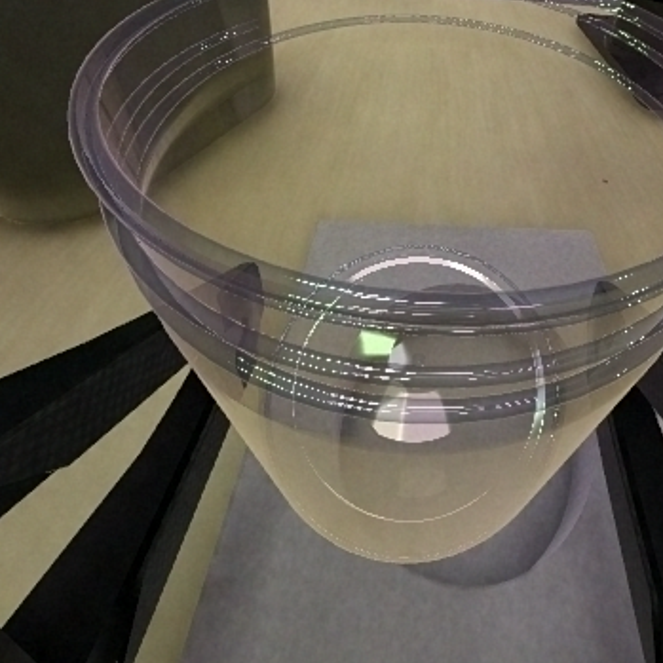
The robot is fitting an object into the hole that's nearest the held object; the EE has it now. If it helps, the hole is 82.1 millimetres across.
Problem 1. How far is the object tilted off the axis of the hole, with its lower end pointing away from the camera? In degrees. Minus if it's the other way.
1.1
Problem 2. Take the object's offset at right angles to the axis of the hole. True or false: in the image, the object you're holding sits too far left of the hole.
True
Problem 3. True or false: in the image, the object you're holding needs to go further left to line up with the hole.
False
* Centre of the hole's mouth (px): (466, 397)
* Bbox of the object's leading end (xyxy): [275, 254, 549, 551]
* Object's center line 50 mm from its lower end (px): (426, 261)
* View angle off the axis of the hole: 21.4°
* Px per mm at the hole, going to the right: 3.2
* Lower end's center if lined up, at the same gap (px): (474, 368)
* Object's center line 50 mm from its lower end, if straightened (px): (428, 257)
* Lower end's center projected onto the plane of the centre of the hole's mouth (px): (415, 395)
